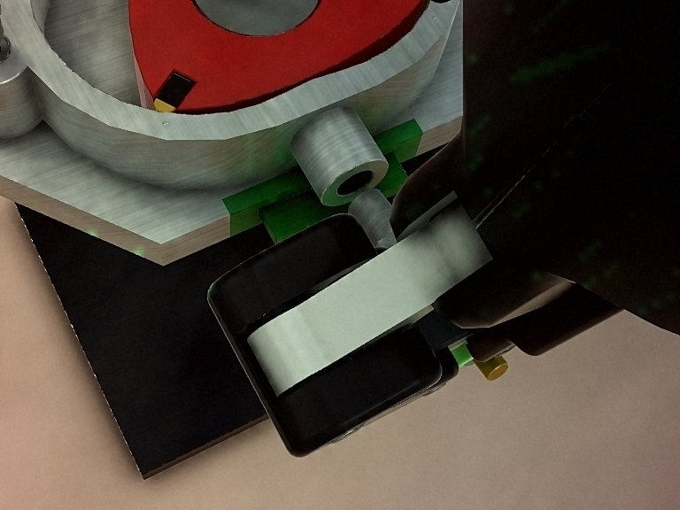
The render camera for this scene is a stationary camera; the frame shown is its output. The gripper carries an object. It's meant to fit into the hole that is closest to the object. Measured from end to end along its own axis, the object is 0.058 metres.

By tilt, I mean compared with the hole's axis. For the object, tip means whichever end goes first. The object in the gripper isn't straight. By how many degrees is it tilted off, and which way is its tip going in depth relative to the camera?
11°, tip away from the camera
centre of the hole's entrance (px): (355, 183)
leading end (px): (363, 202)
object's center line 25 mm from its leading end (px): (418, 270)
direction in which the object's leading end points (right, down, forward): [-0.52, -0.70, 0.49]
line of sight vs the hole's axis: 69°
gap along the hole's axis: 5.6 mm
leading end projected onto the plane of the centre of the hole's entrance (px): (353, 184)
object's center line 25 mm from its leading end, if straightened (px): (412, 283)
